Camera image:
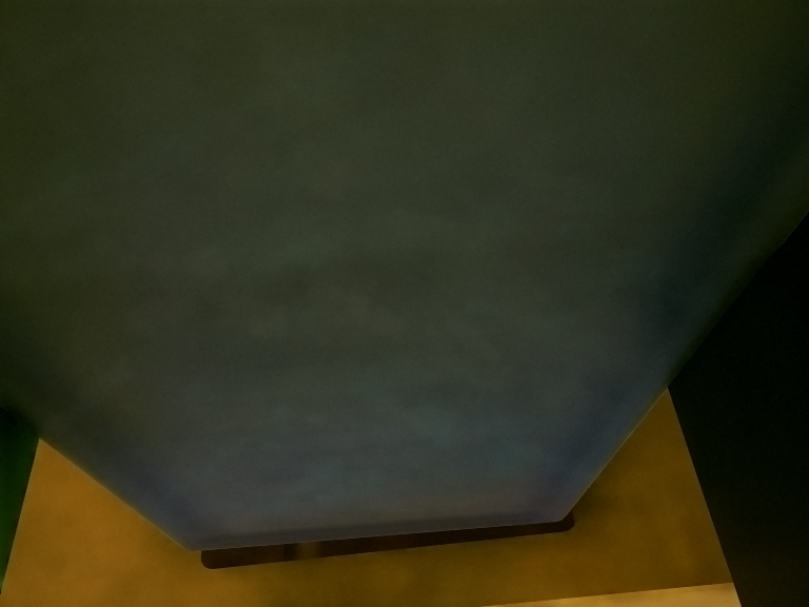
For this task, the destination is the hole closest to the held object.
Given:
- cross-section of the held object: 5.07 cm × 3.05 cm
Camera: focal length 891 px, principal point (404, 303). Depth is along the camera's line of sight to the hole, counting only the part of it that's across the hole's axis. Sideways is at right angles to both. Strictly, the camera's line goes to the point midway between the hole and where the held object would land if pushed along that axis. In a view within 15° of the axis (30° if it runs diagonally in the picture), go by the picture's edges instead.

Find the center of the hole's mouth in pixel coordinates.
(381, 444)
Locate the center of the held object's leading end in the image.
(368, 426)
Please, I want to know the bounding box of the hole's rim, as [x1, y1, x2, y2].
[199, 329, 579, 570]
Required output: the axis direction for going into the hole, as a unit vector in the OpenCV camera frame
[0.20, 0.59, 0.78]
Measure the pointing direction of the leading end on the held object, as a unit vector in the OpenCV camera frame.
[0.00, 0.42, 0.91]
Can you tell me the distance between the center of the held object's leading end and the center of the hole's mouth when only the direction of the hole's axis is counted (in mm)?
8.9
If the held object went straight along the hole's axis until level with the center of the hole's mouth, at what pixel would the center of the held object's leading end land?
(382, 456)
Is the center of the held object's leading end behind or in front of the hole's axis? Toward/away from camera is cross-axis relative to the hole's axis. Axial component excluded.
in front
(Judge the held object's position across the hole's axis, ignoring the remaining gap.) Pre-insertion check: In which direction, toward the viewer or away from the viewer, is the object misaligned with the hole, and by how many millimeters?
Toward the viewer, 1.8 mm
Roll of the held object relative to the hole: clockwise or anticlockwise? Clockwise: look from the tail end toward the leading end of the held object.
anticlockwise
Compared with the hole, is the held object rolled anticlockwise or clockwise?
anticlockwise
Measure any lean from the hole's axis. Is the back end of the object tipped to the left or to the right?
right
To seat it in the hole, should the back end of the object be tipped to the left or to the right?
left
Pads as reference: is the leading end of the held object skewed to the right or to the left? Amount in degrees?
1° left
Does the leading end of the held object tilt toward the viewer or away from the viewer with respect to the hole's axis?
away
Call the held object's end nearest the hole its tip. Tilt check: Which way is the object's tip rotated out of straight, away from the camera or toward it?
The tip is rotated 16° away from the camera.
